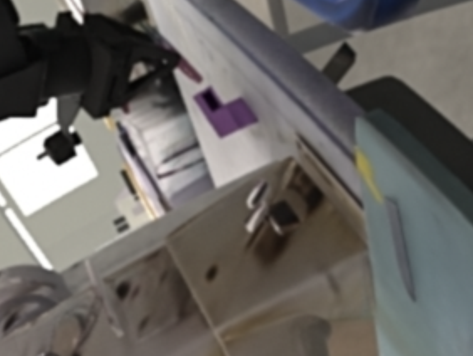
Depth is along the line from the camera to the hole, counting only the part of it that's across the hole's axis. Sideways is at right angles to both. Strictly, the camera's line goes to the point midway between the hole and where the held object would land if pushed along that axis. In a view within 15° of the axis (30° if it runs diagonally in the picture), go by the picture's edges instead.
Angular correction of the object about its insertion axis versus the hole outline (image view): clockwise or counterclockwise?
clockwise

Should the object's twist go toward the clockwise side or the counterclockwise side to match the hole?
clockwise

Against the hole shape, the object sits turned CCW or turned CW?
CCW

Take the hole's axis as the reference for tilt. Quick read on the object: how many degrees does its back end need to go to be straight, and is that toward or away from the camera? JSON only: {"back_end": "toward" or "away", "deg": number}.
{"back_end": "away", "deg": 2}

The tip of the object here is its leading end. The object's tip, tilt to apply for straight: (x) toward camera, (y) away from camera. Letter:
x

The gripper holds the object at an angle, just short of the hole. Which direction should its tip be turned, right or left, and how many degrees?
Left, 7 degrees

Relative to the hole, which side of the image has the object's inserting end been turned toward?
Right
